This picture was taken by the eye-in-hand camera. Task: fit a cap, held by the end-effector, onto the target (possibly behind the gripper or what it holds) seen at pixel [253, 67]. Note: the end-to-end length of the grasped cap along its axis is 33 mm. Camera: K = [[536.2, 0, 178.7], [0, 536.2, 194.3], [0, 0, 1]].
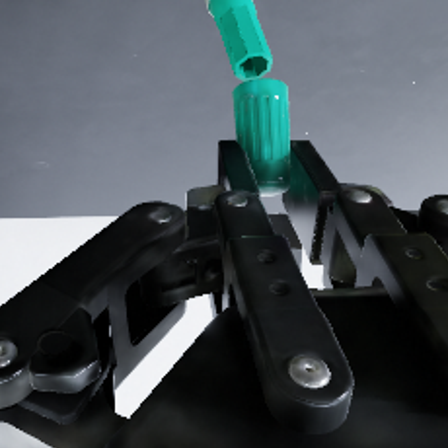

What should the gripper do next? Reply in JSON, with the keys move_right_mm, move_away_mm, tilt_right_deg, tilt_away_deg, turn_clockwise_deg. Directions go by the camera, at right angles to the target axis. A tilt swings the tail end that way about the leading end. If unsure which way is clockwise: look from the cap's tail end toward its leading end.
{"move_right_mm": 0.6, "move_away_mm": -0.8, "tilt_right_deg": 14, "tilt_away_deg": -12, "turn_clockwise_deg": 0}
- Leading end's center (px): [259, 90]
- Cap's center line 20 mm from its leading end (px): [263, 150]
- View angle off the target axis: 50°
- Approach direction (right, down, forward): [-0.19, -0.85, 0.50]
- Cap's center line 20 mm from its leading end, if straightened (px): [277, 141]
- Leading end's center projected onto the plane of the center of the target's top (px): [252, 69]
